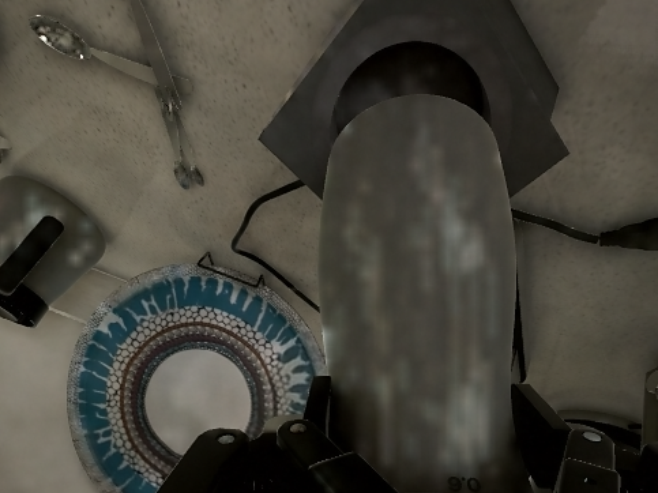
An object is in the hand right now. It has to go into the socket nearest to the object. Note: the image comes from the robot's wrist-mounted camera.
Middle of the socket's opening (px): (408, 141)
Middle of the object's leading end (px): (411, 169)
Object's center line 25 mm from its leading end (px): (412, 211)
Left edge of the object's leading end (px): (332, 177)
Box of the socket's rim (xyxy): [329, 41, 491, 216]
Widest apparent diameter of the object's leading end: 166 px
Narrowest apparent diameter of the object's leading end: 130 px
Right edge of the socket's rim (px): (490, 131)
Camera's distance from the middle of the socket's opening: 26.3 cm
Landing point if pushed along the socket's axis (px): (409, 141)
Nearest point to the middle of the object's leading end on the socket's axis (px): (409, 168)

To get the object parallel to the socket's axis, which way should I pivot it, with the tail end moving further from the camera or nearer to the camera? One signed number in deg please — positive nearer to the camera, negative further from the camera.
23.0

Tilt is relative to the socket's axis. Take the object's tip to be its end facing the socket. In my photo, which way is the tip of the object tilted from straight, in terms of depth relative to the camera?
Toward the camera
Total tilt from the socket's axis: 23.0°
